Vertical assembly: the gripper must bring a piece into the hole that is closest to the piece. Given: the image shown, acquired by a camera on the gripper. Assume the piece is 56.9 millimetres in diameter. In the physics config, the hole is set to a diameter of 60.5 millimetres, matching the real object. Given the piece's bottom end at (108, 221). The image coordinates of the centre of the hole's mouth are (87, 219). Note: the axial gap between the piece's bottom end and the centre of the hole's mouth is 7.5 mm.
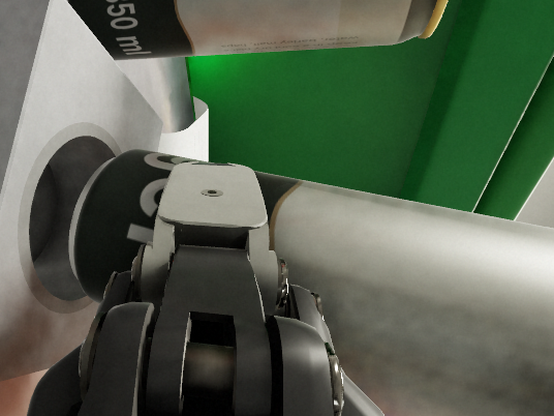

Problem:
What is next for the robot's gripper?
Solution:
Swing the piece's back end 7 degrees up in the image, pivoting on its leading end. Move the piece 3.0 mm towards the camera. Then guide it straight in.
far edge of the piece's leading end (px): (137, 225)
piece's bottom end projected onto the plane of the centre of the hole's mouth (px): (91, 219)
